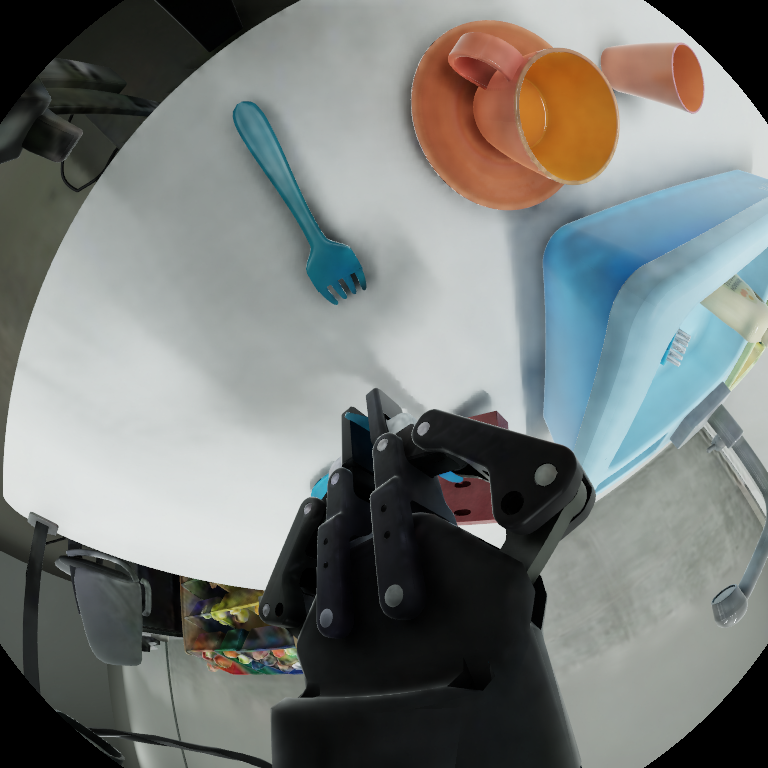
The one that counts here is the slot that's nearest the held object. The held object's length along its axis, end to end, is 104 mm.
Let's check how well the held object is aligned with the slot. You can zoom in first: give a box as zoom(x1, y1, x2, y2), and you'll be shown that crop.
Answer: zoom(390, 430, 490, 530)
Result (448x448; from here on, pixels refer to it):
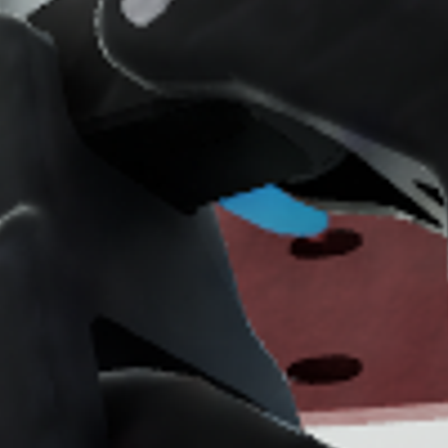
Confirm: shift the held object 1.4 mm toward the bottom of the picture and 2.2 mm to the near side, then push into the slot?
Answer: Not yet. That move goes the wrong way. Tilt the held object's tail end 5 deg toward the bottom of the picture and 3 deg to the near side, pivoting on its leading end. Shift the held object 1.4 mm toward the bottom of the picture and 2.2 mm to the far side. Then guide it straight in.
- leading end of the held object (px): [312, 229]
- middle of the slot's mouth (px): [325, 244]
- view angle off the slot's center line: 28 deg
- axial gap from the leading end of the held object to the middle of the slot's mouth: 9.8 mm
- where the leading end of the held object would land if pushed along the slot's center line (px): [339, 240]
